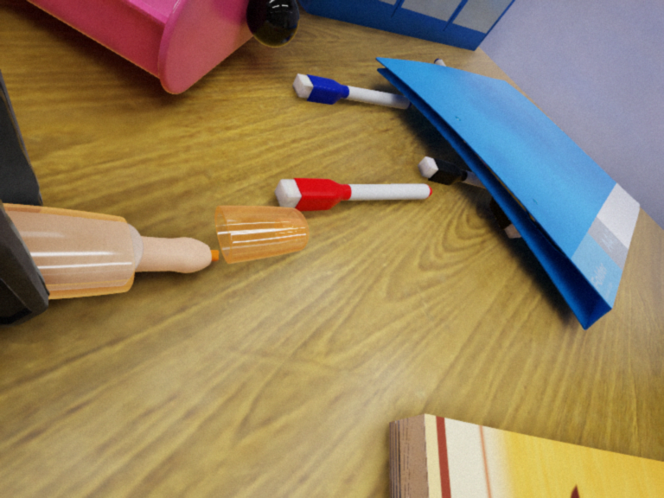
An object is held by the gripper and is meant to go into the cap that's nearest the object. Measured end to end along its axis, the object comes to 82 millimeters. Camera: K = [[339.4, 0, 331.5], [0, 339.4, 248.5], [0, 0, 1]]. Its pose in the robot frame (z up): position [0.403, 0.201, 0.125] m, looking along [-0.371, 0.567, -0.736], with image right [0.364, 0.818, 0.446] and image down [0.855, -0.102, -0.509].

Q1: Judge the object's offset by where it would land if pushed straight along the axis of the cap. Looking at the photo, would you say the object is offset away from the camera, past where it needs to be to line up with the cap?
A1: No

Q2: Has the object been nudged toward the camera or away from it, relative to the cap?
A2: Toward it

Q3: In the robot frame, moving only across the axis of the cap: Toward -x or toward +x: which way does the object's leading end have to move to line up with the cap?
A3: -x

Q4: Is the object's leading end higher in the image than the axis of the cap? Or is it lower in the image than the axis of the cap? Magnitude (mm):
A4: 8.3 mm lower

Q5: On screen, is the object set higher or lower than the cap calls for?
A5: lower

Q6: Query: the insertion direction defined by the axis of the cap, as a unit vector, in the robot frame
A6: [0.00, 1.00, 0.00]

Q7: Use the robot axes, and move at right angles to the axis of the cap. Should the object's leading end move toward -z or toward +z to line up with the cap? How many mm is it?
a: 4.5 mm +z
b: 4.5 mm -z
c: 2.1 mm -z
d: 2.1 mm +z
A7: d

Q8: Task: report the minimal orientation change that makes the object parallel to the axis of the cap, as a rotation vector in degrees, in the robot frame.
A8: [16, 0, -1]

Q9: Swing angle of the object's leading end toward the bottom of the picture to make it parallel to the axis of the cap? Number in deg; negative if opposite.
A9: -7

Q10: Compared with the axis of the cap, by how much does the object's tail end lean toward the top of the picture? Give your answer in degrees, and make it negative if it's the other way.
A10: 7

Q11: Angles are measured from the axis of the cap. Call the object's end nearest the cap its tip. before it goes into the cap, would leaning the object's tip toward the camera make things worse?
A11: no
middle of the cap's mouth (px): [223, 234]
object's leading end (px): [219, 255]
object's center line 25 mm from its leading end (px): [152, 254]
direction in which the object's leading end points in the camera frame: [0.66, 0.03, 0.75]
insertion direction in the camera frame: [0.82, -0.10, 0.56]
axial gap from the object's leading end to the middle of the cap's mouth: 3.0 mm
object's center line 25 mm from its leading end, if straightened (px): [147, 263]
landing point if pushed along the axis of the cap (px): [227, 254]
